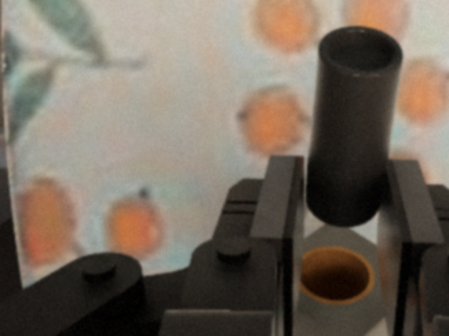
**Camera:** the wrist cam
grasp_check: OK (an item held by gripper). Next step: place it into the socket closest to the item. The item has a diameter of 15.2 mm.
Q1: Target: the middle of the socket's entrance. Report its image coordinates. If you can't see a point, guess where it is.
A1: [334, 274]
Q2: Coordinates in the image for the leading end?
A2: [343, 198]
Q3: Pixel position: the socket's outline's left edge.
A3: [299, 269]
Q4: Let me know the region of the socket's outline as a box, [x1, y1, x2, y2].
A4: [298, 249, 369, 300]
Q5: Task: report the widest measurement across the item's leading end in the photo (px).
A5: 76 px
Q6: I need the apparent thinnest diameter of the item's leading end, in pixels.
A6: 56 px
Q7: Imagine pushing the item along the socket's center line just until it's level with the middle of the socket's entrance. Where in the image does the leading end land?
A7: [332, 280]
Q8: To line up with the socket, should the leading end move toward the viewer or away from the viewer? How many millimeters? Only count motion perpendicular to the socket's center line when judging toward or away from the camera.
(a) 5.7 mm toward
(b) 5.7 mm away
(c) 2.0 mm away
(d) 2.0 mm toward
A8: c
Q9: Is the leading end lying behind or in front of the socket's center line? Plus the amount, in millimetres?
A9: in front, 2.0 mm
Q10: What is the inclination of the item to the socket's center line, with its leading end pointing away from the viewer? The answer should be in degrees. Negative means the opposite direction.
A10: 10
